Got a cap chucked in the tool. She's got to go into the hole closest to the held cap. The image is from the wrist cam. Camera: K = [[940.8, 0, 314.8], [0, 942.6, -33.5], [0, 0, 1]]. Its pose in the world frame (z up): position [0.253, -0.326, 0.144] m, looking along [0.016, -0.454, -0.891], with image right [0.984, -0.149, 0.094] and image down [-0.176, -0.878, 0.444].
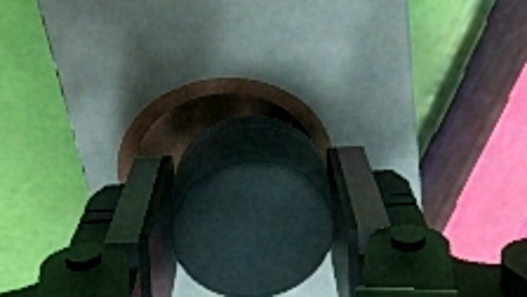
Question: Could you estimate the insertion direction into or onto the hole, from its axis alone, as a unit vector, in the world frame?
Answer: [0.00, 0.00, -1.00]
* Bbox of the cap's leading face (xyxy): [174, 113, 326, 243]
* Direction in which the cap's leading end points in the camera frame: [-0.09, -0.34, 0.94]
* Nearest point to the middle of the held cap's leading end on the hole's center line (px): (226, 179)
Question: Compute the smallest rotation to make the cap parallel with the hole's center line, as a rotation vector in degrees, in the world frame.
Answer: [7, -1, 0]
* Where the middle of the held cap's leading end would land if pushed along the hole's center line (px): (250, 168)
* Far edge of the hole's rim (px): (229, 237)
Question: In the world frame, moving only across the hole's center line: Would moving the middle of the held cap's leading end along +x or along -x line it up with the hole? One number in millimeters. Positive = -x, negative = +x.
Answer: 5
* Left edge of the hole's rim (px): (135, 172)
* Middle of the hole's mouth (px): (226, 168)
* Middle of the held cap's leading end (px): (250, 180)
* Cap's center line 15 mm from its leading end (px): (253, 226)
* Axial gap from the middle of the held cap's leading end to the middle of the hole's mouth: 4 mm
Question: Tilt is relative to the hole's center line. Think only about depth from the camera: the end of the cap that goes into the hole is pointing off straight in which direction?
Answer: Away from the camera
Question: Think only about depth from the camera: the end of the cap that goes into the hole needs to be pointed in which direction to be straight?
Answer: Toward the camera
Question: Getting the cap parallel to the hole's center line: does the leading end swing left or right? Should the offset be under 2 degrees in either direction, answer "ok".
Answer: ok
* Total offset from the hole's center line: 5 mm
